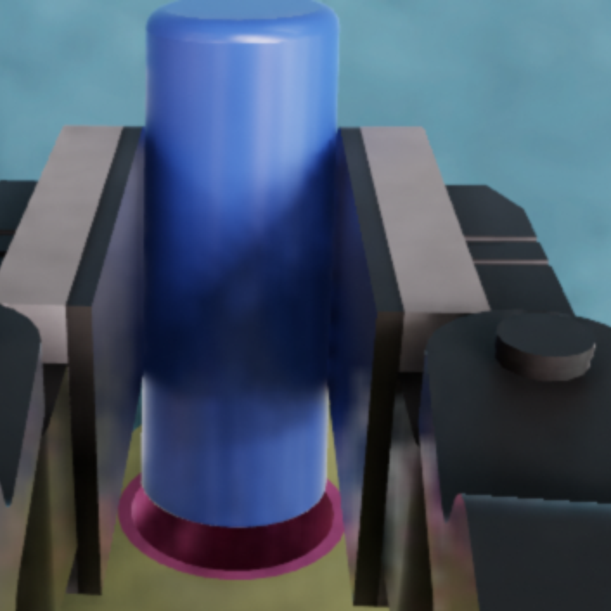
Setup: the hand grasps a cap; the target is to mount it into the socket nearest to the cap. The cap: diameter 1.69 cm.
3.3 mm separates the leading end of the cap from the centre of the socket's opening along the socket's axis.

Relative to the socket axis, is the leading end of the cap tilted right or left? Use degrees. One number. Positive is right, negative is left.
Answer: 0

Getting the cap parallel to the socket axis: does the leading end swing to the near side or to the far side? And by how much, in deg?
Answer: 5° to the far side

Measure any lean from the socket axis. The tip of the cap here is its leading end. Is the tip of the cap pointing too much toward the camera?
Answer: Yes

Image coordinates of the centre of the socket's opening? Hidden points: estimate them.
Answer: x=231, y=509

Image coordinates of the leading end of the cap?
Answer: x=232, y=481

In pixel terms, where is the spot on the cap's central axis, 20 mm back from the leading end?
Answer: x=236, y=278

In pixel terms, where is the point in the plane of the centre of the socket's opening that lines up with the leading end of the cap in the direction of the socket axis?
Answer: x=232, y=511
